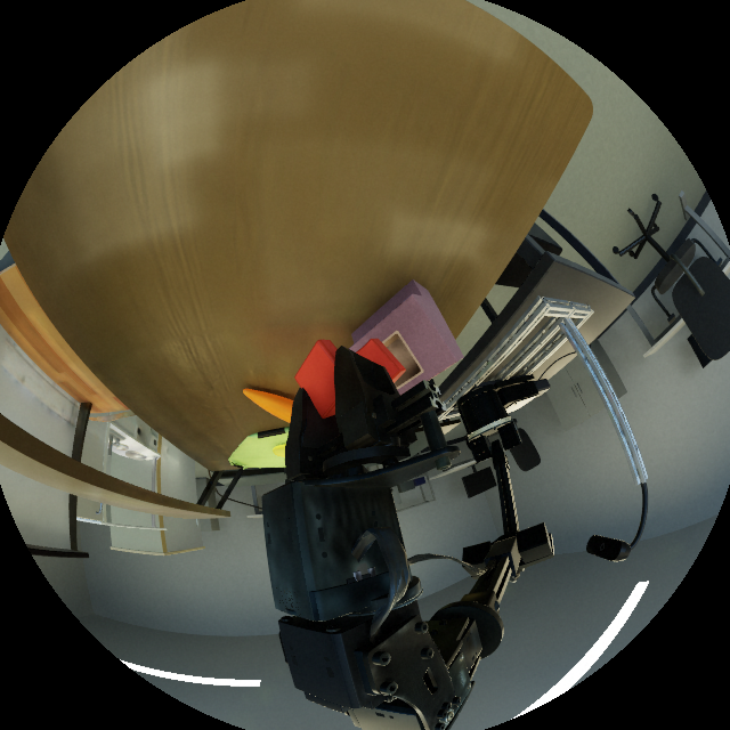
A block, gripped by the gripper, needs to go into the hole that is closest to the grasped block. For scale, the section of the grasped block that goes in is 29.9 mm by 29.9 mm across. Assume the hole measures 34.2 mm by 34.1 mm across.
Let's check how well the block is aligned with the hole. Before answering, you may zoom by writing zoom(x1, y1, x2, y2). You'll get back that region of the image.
zoom(300, 250, 490, 440)
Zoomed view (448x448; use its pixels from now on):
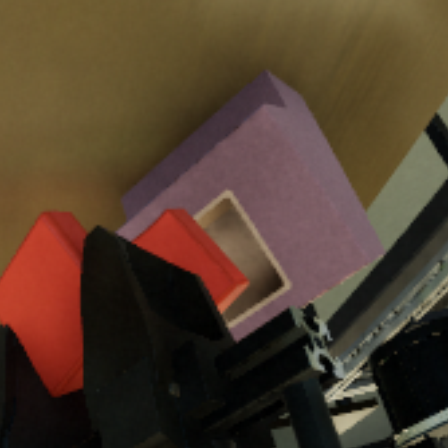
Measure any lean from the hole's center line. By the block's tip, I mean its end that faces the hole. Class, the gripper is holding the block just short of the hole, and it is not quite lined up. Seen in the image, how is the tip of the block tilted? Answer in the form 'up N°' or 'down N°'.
down 3°
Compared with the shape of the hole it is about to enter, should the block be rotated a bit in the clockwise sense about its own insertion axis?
Yes
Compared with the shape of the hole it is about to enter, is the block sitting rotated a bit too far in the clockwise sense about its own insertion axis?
No
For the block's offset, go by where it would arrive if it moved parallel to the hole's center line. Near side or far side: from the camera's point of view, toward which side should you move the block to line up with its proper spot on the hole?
Far side
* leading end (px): [186, 278]
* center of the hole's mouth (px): [218, 267]
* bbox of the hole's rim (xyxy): [157, 195, 285, 336]
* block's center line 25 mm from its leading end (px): [135, 289]
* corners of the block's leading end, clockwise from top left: [184, 206], [252, 281], [188, 349], [128, 276]
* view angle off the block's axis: 33°
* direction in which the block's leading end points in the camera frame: [0.57, -0.10, 0.81]
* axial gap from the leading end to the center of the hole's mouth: 26.8 mm
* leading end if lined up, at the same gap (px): [176, 281]
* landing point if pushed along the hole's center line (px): [228, 265]
